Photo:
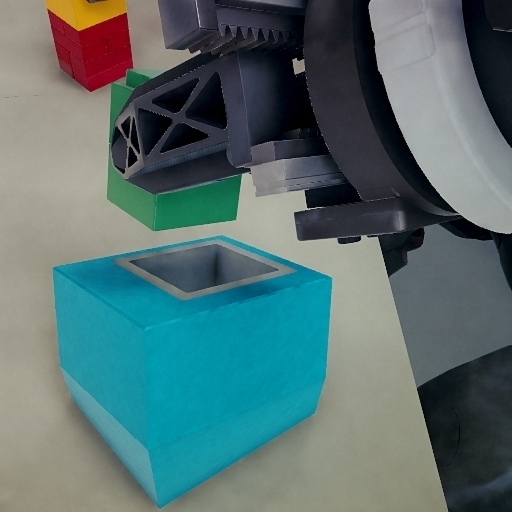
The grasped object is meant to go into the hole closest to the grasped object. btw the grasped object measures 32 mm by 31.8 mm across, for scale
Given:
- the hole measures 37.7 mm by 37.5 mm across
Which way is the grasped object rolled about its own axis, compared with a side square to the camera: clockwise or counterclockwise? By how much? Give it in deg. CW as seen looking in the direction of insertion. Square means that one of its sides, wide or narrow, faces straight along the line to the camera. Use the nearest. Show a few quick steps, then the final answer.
Across its leading end, its midline runs from (128,214) to (210,205)
Square to the camera, that would run from (122,205) to (218,214)
So it's rolled about 33° counterclockwise
Answer: counterclockwise, 33°
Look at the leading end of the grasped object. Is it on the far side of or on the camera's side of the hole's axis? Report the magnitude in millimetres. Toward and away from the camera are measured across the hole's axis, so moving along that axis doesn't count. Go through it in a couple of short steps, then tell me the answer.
Leading end at (171,209), hole at (203,265)
Gap along the axis ≈ 19.1 mm
Pushed straight in, it lands at (171,263)
Its miss has a component of 1.8 px away from the camera
Scale that way ≈ 0.93 px/mm
Offset = 1.8 / 0.93 = 1.9 mm
Answer: far side, 1.9 mm
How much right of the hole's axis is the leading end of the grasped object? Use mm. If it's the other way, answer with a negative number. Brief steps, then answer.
Leading end at (171,209), hole at (203,265)
Gap along the axis ≈ 19.1 mm
Pushed straight in, it lands at (171,263)
Its miss has a component of 31.3 px left
Scale that way ≈ 2.93 px/mm
Offset = 31.3 / 2.93 = 10.7 mm
Answer: -10.7
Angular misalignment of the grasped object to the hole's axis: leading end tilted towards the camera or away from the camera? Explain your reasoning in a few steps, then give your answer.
Leading end at (171,209)
10 mm back along its center line: (173,180)
If it were straight, that would be at (170,180)
The difference has a component of 0.6 px towards the camera
At about 0.58 px/mm, that's 0.6 / 0.58 = 1.0 mm
Its rear end leans asin(1.0 / 10) = 6° that way, so its leading end points away from the camera
Answer: away
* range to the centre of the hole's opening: 21.1 cm
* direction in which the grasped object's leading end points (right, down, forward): [-0.13, 0.91, 0.38]
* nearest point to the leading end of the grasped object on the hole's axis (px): (203,211)
